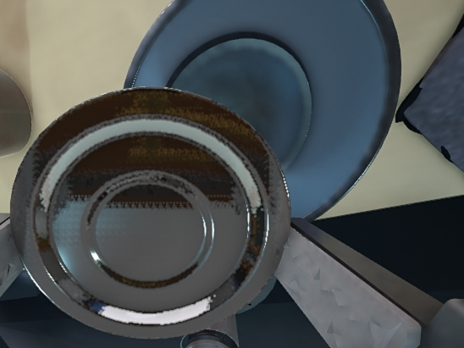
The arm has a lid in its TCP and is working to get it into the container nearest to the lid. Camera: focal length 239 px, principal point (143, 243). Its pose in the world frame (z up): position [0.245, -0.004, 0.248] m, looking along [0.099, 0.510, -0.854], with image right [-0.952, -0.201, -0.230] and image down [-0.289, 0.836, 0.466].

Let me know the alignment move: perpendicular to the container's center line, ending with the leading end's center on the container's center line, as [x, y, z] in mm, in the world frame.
[-16.2, -31.2, 0.0]
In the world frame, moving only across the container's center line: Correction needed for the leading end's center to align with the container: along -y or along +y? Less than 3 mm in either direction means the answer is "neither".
-y
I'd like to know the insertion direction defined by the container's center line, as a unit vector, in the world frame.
[0.00, 0.00, -1.00]
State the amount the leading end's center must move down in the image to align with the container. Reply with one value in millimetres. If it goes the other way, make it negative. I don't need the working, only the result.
-27.2
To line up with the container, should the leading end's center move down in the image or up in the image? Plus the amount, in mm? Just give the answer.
27.2 mm up
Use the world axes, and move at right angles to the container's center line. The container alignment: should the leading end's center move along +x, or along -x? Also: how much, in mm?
16.2 mm -x
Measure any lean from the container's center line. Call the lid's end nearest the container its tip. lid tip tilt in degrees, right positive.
-12
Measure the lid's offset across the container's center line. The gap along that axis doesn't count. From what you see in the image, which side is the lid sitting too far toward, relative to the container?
The left
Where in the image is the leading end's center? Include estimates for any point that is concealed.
(148, 235)
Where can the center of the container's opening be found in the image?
(238, 133)
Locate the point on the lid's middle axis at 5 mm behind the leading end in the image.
(147, 243)
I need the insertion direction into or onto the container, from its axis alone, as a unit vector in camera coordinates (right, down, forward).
[0.23, -0.47, 0.85]
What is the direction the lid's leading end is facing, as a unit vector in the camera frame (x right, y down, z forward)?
[0.03, -0.49, 0.87]
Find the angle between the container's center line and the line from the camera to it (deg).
7
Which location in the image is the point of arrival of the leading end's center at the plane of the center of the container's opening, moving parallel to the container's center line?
(157, 217)
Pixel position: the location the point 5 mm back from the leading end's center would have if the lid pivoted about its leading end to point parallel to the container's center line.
(144, 243)
